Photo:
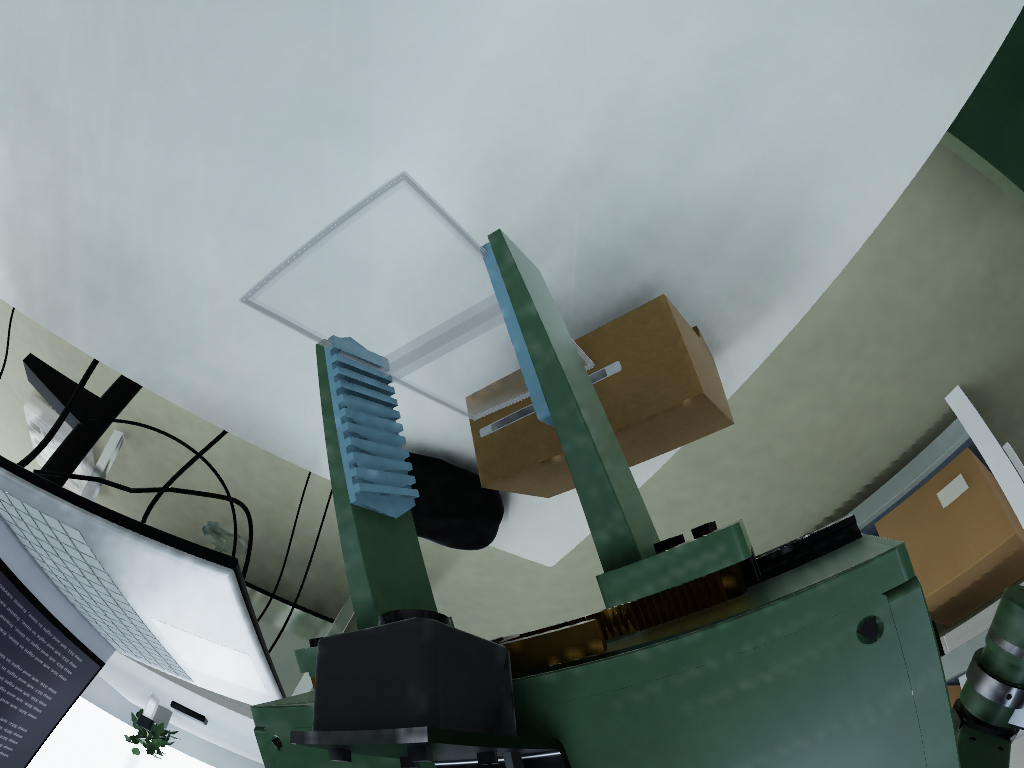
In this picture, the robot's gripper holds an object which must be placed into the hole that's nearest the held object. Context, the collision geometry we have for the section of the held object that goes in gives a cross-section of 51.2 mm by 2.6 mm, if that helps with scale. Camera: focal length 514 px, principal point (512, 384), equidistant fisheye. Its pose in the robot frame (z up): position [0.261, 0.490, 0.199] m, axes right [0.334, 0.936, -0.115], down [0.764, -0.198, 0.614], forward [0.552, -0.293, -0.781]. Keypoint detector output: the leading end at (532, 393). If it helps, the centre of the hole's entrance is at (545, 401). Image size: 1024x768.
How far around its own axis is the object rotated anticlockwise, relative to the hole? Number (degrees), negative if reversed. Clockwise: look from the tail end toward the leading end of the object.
2

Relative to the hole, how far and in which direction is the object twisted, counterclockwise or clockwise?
It's twisted 2° counterclockwise.

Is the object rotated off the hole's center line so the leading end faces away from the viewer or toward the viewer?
Away

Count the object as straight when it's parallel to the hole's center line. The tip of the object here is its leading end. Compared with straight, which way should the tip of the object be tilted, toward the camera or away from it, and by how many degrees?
Toward the camera, 6°

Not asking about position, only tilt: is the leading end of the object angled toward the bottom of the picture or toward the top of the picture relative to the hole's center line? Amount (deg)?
Down, 6°

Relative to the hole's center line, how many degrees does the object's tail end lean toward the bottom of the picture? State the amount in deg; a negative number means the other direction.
-6

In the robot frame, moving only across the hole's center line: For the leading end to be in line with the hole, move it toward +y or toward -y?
+y

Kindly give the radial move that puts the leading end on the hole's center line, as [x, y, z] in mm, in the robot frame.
[0.8, 2.1, 2.4]

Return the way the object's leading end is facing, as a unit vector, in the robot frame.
[0.85, 0.13, -0.50]

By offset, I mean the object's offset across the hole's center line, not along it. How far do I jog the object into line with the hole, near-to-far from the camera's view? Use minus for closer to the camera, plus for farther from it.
-3.2 mm

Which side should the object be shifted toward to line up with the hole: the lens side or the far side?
the lens side

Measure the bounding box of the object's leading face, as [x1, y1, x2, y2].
[474, 366, 594, 418]

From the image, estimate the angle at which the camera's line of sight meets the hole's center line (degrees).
35°

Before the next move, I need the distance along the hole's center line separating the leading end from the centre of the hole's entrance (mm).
5.3 mm

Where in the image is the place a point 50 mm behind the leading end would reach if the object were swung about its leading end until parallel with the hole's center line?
(438, 351)

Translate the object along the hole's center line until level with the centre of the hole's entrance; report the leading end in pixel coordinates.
(539, 397)
